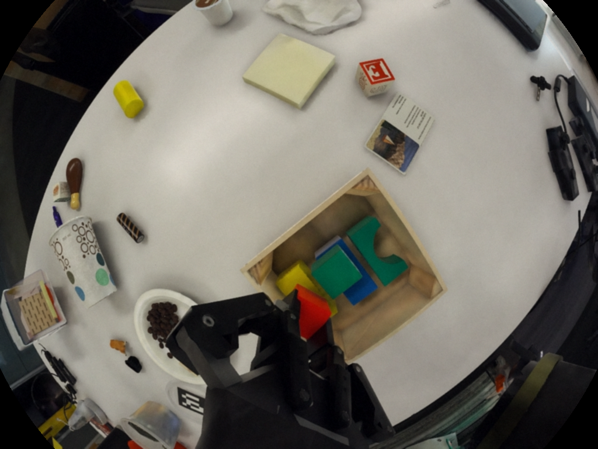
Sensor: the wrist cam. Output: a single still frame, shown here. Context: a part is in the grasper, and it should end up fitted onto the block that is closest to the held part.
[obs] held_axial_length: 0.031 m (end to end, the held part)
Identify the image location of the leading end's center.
[303, 303]
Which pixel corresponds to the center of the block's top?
[306, 298]
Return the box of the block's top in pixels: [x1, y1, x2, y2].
[274, 265, 338, 328]
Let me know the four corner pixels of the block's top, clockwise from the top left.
[274, 283], [298, 265], [338, 312], [314, 328]
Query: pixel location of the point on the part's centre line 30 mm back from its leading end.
[305, 319]
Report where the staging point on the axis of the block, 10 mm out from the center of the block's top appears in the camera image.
[306, 303]
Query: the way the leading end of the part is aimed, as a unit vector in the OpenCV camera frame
[-0.05, -0.06, 1.00]
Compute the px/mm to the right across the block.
1.1
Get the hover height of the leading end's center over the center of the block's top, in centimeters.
1.78 cm
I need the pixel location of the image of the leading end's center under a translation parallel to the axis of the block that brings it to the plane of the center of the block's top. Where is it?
[303, 296]
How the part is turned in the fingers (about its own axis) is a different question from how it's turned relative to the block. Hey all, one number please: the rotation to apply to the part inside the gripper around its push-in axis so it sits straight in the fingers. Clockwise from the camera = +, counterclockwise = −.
12°
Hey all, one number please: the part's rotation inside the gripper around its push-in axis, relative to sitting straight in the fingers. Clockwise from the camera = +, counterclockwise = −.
-12°
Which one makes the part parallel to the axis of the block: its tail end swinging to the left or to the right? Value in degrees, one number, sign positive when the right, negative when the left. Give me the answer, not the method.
-6
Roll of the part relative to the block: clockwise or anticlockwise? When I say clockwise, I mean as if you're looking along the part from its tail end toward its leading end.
Anticlockwise
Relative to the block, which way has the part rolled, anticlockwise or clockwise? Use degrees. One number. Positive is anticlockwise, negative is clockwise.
+20
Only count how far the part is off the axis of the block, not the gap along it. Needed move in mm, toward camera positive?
-2.5 mm
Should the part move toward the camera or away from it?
away
